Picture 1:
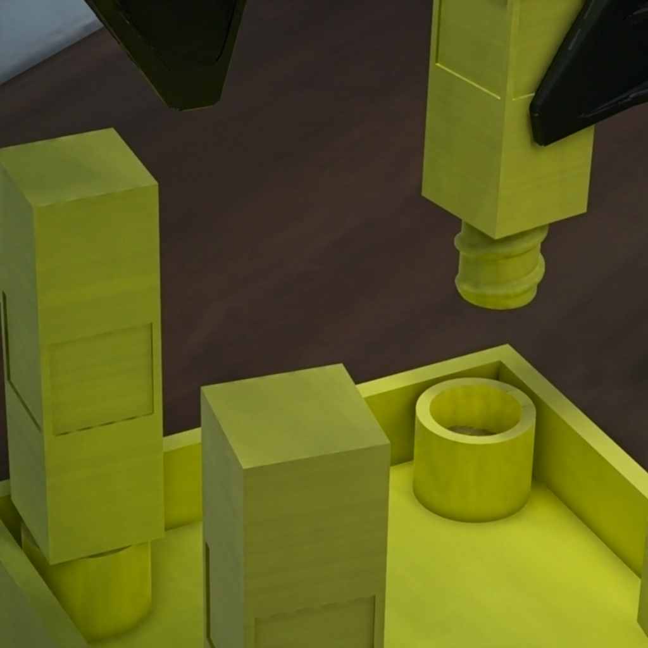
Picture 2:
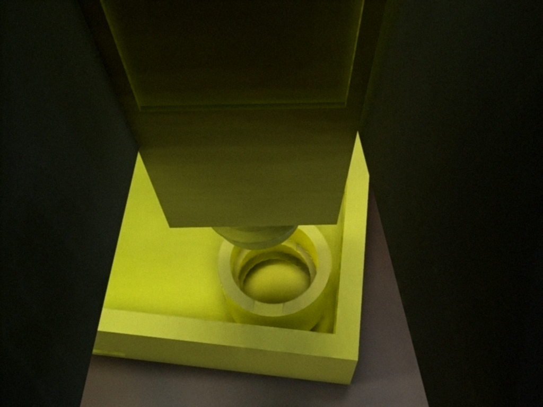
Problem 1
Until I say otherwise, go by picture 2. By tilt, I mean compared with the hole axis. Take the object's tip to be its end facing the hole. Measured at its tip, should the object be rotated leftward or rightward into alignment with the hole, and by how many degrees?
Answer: Rightward, 2°

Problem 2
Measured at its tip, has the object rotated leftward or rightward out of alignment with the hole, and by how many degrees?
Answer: Leftward, 2°

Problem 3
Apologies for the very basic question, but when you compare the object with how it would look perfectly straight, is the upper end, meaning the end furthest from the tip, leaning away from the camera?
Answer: No

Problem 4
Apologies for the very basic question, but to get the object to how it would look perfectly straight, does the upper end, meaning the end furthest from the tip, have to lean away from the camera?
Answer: Yes

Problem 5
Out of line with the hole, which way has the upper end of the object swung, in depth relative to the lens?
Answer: Toward the lens

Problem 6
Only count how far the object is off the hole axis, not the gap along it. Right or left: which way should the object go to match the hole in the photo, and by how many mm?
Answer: Right, 2.5 mm

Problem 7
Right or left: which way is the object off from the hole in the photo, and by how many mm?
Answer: Left, 2.5 mm

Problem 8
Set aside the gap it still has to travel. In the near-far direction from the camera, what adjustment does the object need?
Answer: Move it farther from the camera.
